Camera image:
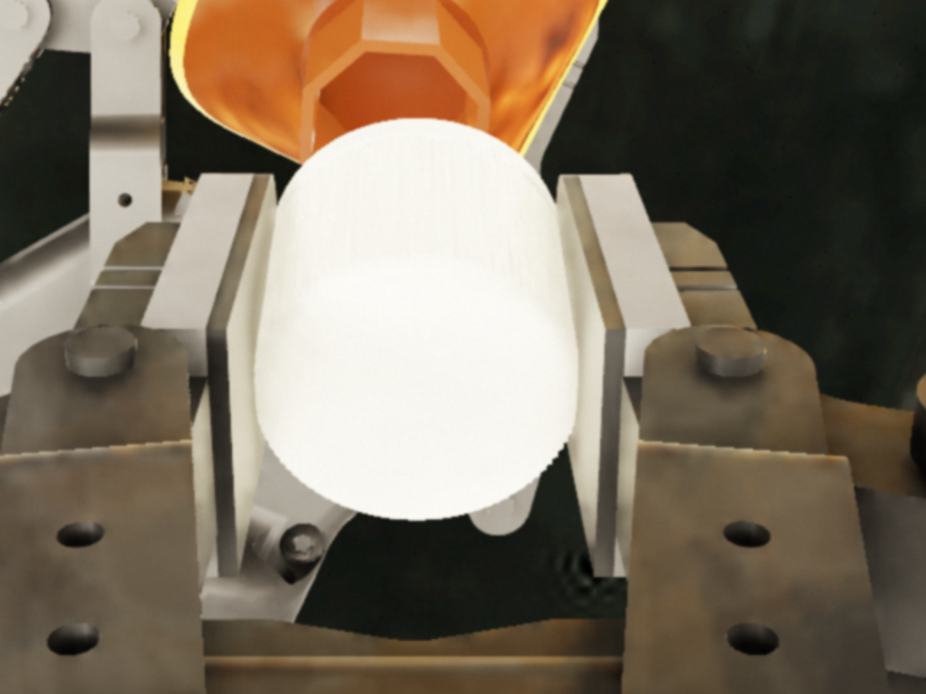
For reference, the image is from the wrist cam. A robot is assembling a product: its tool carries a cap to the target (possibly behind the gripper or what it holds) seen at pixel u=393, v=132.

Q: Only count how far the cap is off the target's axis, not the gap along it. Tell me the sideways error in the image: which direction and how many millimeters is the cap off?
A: Right, 2.4 mm
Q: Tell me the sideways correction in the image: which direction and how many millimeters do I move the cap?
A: Left, 2.4 mm
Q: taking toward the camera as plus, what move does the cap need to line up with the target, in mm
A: +2.3 mm
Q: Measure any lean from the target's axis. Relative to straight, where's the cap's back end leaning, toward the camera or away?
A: It's leaning away from the camera.
